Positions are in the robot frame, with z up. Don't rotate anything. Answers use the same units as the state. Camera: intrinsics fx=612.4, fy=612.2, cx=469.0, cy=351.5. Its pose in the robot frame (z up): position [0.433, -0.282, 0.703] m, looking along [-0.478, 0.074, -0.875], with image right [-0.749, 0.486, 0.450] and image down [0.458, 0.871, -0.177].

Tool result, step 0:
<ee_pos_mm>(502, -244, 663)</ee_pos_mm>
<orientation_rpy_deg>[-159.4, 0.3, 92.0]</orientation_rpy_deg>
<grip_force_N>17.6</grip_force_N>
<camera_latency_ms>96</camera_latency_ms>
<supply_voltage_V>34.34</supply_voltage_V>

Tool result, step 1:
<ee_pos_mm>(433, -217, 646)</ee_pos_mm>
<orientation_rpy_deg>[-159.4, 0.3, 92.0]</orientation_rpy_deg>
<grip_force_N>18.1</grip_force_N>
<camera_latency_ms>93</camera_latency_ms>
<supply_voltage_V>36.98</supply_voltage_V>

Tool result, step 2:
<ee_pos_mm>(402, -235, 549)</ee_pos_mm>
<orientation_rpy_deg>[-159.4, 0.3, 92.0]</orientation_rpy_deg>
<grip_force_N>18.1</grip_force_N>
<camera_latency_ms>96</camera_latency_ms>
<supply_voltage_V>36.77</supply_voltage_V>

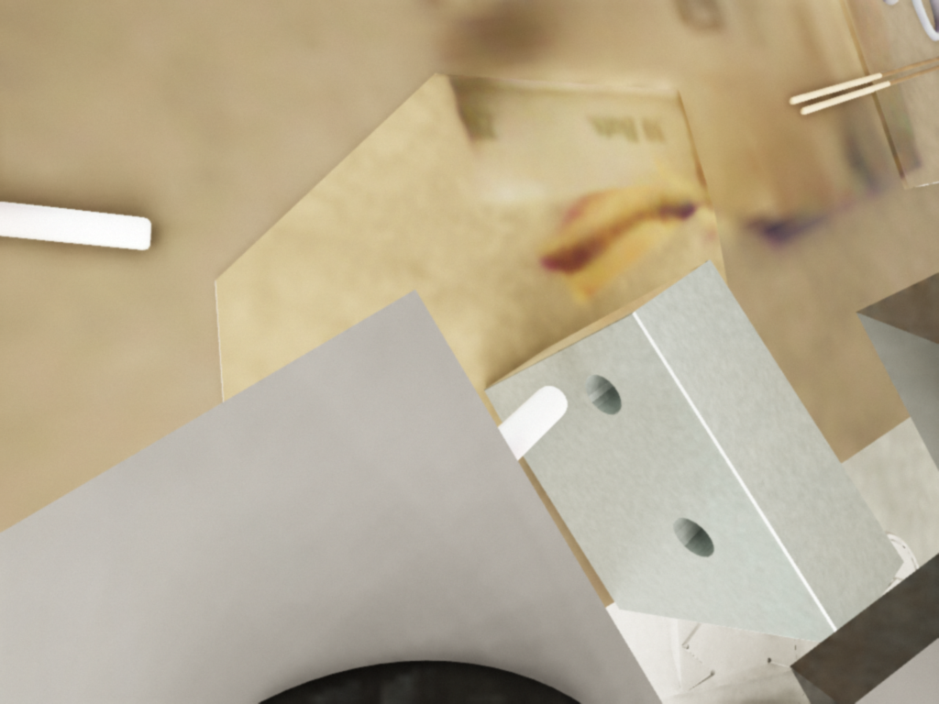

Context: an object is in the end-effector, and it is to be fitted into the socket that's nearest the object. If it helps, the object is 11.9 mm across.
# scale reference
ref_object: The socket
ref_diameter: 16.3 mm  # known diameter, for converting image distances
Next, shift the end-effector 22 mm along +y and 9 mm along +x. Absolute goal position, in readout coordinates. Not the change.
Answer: (411, -213, 549)
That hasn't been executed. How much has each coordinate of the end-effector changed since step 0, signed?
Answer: (-100, 9, -114)
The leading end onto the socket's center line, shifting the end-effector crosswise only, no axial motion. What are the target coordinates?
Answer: (402, -227, 552)
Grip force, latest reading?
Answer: 18.1 N
